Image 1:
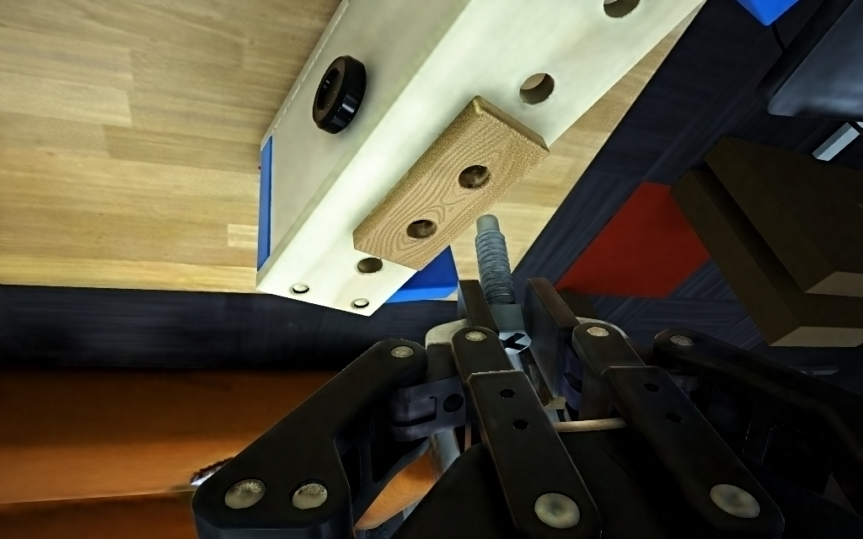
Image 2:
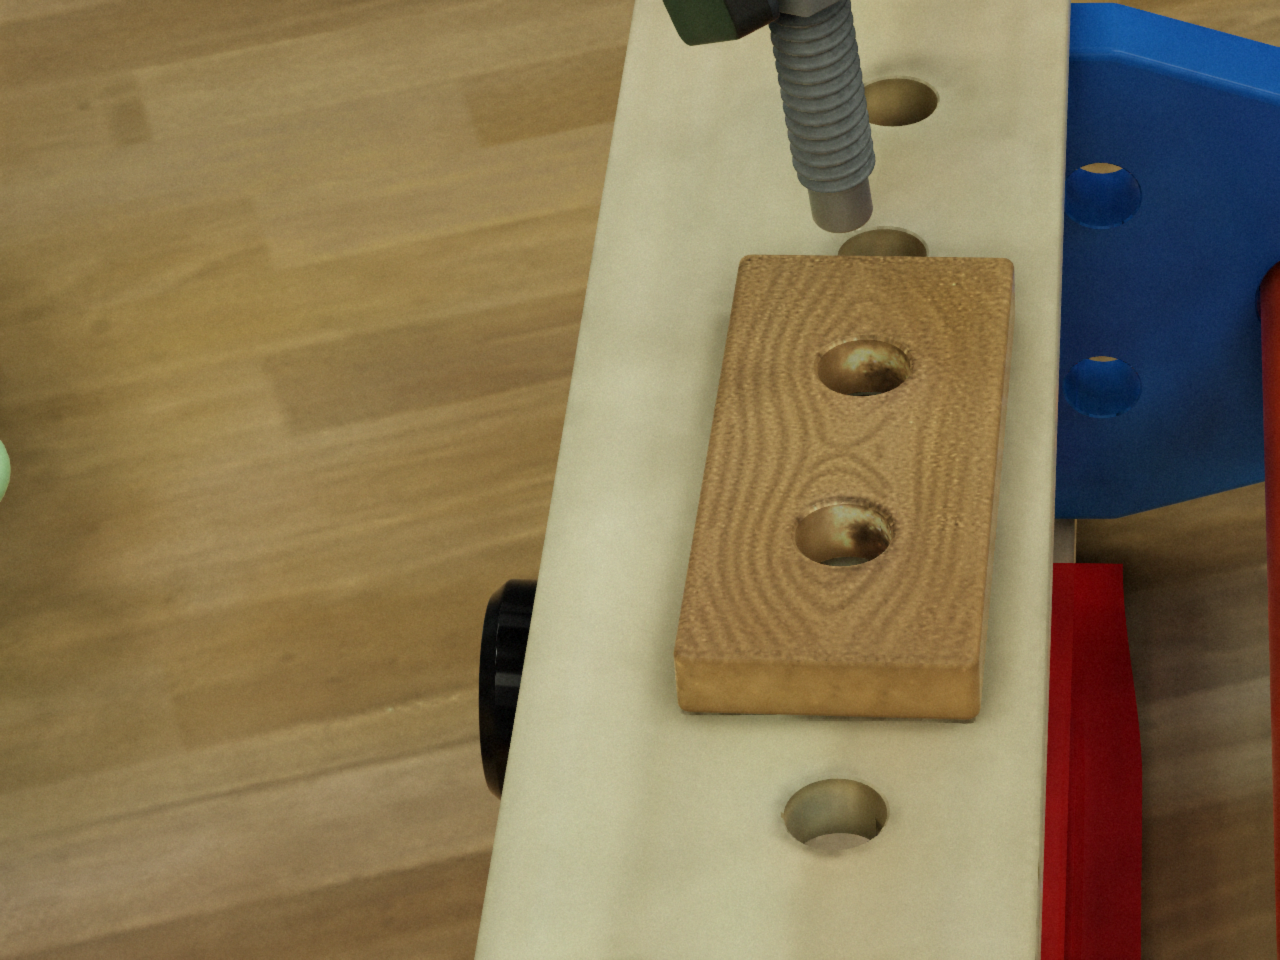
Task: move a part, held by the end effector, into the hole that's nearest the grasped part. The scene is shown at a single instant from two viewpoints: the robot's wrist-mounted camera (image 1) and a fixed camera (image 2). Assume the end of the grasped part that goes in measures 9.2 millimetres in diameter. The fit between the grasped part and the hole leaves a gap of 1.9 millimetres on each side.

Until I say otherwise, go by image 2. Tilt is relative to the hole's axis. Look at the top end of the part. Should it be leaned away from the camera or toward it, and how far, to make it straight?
Away from the camera, 5 degrees

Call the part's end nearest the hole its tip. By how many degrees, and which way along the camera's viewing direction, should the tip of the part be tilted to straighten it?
5° toward the camera

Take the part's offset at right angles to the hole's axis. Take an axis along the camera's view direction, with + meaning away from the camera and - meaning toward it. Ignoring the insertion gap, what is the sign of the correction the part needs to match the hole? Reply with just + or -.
-

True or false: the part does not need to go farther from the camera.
True
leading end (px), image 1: (486, 220)
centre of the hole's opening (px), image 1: (474, 177)
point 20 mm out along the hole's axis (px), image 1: (485, 212)
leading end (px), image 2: (843, 214)
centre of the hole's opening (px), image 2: (863, 365)
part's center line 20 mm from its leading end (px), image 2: (824, 103)
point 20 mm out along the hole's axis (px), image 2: (858, 251)
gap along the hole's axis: 26 mm
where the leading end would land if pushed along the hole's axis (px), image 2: (850, 362)
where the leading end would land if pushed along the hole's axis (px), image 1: (472, 175)

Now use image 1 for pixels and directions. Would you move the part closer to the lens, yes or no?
No

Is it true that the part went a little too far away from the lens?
No
